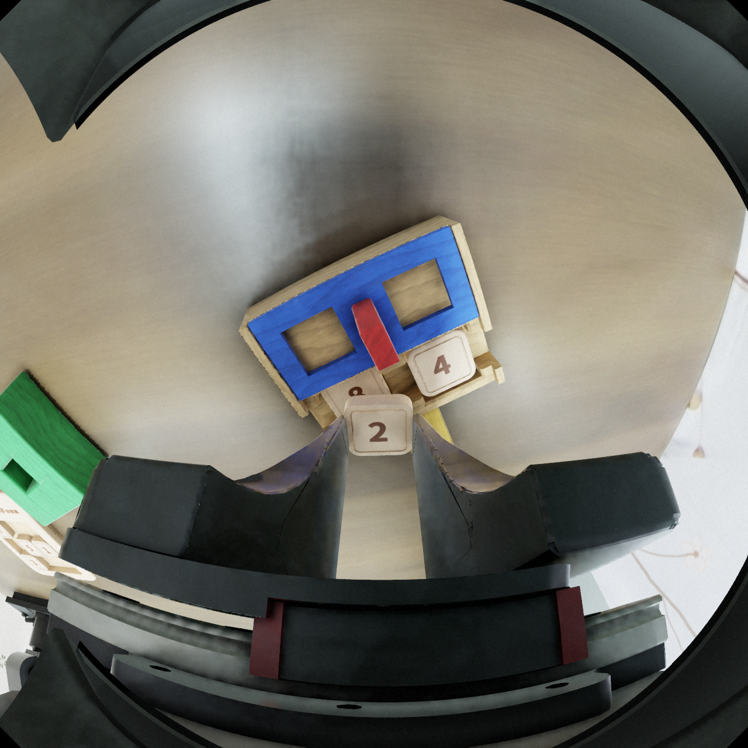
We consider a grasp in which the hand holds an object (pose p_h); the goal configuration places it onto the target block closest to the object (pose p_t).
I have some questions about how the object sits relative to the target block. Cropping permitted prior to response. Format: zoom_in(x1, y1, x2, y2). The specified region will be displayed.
zoom_in(250, 300, 420, 470)
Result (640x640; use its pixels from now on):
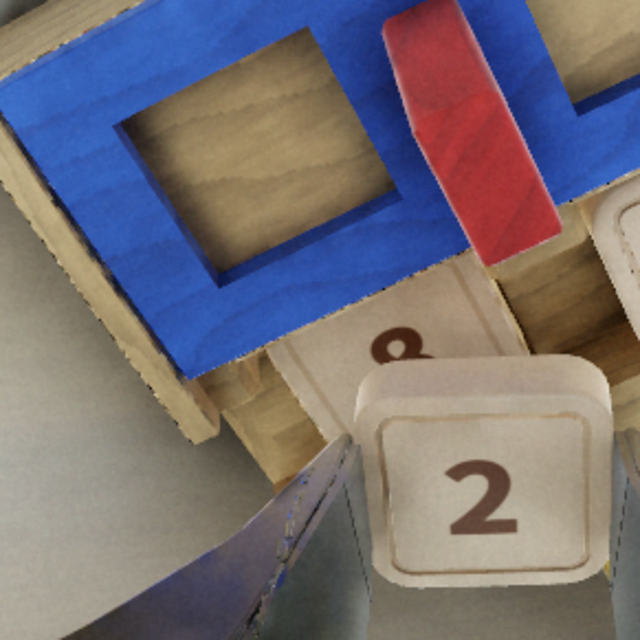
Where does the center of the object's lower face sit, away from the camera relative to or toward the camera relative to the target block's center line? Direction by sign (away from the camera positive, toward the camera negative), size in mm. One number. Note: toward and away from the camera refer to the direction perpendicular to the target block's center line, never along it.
+4
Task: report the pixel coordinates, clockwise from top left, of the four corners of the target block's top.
(245, 326), (460, 223), (549, 392), (352, 482)
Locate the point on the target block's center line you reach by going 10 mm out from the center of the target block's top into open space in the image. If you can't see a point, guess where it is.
(414, 410)
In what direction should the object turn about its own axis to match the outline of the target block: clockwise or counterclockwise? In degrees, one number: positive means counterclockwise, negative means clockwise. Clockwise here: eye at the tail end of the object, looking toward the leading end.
+21
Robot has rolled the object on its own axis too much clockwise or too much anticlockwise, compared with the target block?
clockwise
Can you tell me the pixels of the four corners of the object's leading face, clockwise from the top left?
(353, 359), (609, 349), (607, 541), (377, 548)
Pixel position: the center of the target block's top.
(402, 361)
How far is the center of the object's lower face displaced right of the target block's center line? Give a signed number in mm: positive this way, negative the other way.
+7
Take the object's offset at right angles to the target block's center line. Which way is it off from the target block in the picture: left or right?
Right
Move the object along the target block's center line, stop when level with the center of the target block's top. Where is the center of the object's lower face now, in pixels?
(463, 374)
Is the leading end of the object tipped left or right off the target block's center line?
Right
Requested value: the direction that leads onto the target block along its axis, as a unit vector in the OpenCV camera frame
[-0.17, -0.53, 0.83]
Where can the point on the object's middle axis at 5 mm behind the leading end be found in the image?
(486, 483)
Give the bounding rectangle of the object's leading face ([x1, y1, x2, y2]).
[353, 349, 609, 548]
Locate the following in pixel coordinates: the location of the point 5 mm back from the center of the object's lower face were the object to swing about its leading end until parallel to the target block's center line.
(495, 483)
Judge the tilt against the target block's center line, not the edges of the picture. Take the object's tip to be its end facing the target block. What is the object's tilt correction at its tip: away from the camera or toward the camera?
The tip needs 4° toward the camera.
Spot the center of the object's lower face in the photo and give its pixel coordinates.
(486, 455)
